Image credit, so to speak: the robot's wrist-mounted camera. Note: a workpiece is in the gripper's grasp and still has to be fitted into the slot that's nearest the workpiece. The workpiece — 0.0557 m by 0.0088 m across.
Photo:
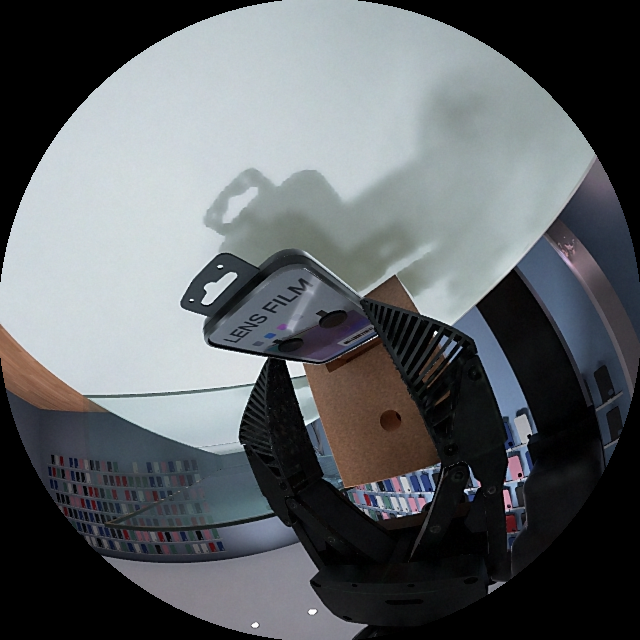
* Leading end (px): (352,343)
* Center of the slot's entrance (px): (358,345)
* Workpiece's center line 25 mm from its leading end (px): (334,336)
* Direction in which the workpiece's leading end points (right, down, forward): [0.55, 0.24, 0.80]
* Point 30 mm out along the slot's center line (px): (334,338)
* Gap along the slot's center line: 8.3 mm
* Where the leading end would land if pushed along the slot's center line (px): (358,344)
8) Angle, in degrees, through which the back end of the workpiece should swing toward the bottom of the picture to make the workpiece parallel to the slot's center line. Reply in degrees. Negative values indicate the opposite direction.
1
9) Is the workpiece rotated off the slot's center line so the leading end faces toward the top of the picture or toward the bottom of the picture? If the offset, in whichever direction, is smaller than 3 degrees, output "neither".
neither
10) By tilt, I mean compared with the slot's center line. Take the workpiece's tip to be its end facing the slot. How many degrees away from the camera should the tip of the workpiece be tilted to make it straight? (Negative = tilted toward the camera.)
-3°
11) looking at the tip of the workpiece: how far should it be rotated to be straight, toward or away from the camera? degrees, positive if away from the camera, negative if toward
-3°
